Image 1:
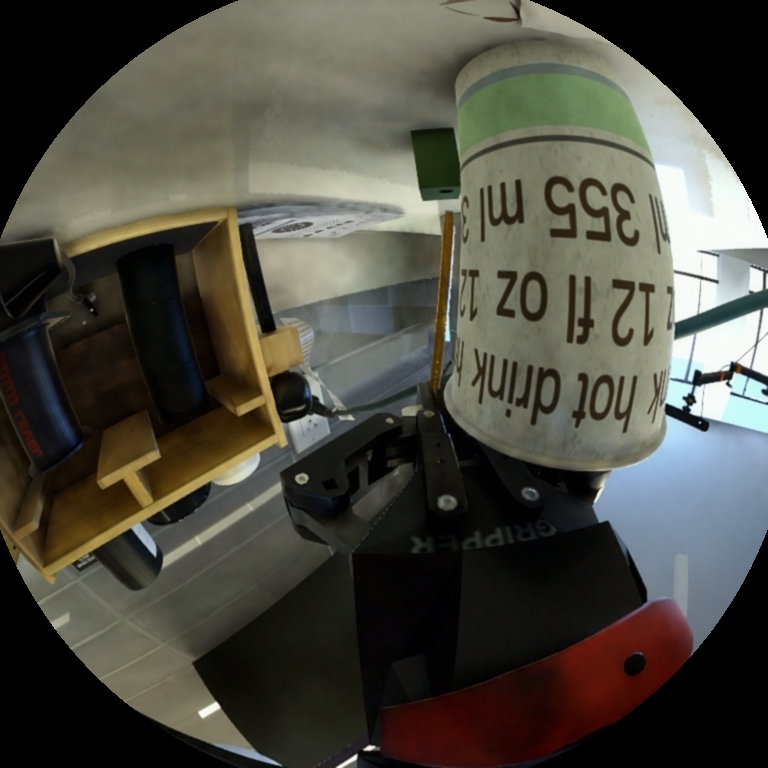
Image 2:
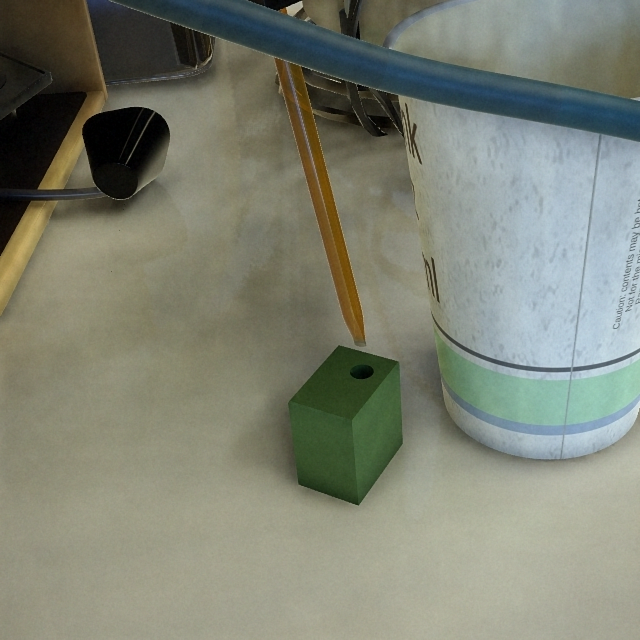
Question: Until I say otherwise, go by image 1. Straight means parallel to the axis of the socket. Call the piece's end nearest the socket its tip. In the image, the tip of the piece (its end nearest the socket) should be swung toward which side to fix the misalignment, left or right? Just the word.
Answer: left

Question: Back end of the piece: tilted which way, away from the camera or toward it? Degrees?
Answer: Away from the camera, 2.2°

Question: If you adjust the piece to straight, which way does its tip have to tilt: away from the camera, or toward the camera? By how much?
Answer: Away from the camera, 2.2 degrees

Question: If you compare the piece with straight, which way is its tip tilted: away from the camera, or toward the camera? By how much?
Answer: Toward the camera, 2.2 degrees
